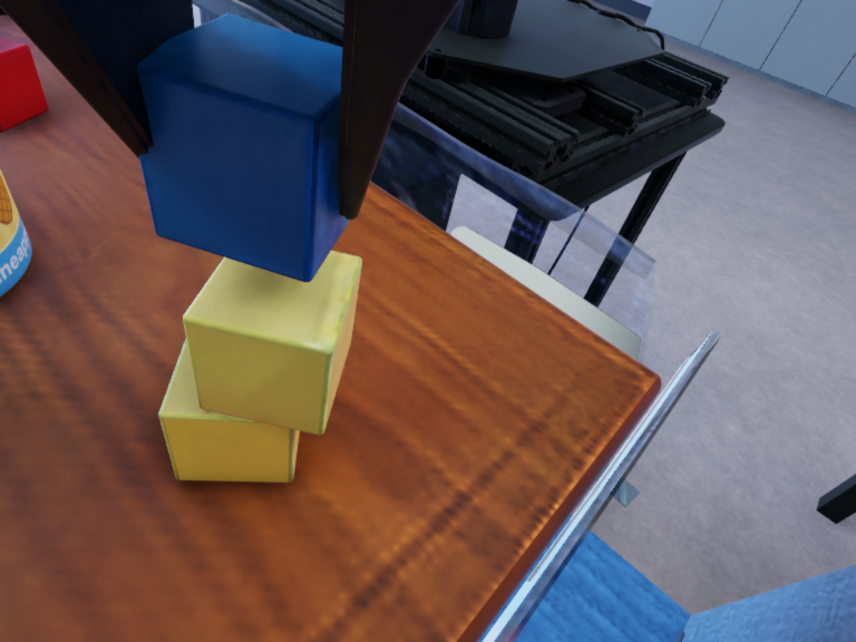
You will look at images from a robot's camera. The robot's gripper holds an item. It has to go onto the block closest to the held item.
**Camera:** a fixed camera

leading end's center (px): (270,217)
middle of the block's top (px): (281,284)
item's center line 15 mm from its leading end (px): (268,145)
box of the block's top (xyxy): [177, 228, 364, 351]
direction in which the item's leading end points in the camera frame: [-0.19, 0.70, 0.69]
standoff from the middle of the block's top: 14.0 mm
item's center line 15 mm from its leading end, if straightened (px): (268,144)
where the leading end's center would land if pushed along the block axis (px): (271,273)

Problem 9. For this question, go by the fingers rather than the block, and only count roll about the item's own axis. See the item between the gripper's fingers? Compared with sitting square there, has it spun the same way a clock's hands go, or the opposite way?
It has spun the same way as a clock's hands, by 12°.

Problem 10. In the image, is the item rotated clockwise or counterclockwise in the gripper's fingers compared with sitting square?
clockwise

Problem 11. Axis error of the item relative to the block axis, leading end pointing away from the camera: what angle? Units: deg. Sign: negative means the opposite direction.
1

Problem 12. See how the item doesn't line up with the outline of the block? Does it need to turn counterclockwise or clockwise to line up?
counterclockwise

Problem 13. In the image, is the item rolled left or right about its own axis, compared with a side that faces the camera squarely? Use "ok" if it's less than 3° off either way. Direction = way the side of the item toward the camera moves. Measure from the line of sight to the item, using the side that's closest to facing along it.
left

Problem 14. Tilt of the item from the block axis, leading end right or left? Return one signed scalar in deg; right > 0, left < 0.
0

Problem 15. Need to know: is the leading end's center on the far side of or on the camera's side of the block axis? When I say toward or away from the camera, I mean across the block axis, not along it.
far side

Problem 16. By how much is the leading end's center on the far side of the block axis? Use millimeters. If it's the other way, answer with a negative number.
3.3

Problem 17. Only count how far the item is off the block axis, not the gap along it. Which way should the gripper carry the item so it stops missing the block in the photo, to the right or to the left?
It should carry it to the right.

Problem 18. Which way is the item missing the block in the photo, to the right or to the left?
It's missing it to the left.
